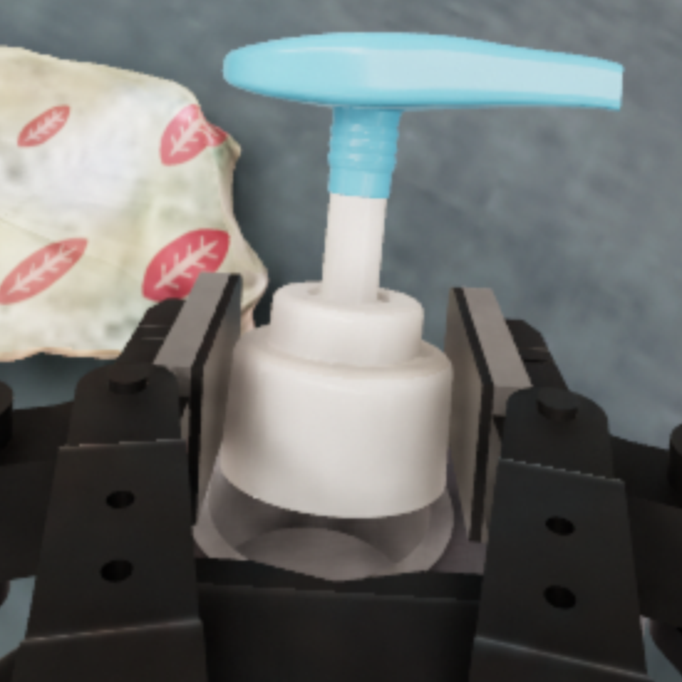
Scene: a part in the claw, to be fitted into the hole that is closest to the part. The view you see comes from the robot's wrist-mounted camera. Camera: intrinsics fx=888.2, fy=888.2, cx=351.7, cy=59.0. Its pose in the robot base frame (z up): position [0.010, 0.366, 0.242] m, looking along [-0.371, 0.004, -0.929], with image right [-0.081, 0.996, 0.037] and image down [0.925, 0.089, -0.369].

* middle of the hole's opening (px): (319, 497)
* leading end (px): (332, 467)
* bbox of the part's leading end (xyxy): [220, 428, 444, 518]
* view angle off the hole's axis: 53 degrees
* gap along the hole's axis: 8.4 mm
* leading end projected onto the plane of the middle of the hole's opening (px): (328, 515)
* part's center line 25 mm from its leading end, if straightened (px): (346, 321)
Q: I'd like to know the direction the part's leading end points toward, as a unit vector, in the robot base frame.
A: [0.95, -0.01, -0.30]
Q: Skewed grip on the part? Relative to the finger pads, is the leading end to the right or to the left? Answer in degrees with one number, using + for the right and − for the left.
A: -2
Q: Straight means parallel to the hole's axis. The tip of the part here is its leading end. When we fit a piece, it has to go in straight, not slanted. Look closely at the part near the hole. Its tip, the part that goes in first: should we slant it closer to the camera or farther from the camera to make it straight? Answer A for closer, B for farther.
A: B
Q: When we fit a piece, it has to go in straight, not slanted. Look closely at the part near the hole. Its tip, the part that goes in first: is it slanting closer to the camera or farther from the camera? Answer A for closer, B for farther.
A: A
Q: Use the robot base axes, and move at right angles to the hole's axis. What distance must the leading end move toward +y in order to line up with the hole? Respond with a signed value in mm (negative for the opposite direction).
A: -1.6
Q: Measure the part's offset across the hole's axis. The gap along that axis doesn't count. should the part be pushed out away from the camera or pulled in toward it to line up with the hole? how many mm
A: pushed out away from the camera, 4.2 mm
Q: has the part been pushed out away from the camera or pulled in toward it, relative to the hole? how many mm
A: pulled in toward the camera, 4.2 mm
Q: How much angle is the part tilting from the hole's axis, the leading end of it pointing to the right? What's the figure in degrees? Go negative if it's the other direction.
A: 0
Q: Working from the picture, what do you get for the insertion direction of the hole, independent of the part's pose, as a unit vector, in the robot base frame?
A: [0.85, 0.00, -0.53]
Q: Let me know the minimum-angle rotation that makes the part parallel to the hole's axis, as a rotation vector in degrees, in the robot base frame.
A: [0, 15, 0]
